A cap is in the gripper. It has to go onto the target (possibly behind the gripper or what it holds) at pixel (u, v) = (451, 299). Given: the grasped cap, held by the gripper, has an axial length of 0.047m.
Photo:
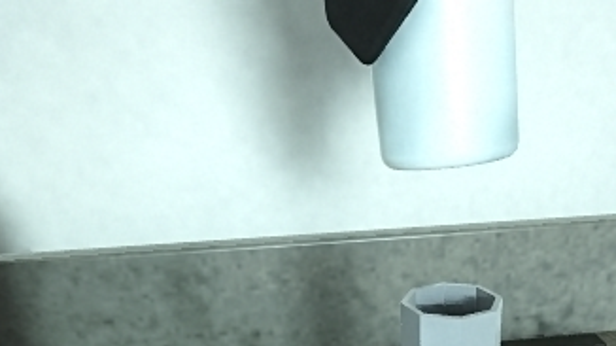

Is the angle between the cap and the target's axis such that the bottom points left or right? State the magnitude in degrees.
Right, 5°
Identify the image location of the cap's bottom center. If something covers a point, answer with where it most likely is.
[450, 160]
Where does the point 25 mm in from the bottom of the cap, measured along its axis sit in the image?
[440, 33]
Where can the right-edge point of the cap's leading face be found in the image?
[518, 153]
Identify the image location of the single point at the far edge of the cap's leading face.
[450, 153]
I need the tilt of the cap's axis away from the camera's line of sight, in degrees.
84°
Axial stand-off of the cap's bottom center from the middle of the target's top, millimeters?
32.2 mm
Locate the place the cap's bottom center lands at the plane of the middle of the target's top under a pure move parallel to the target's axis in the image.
[448, 298]
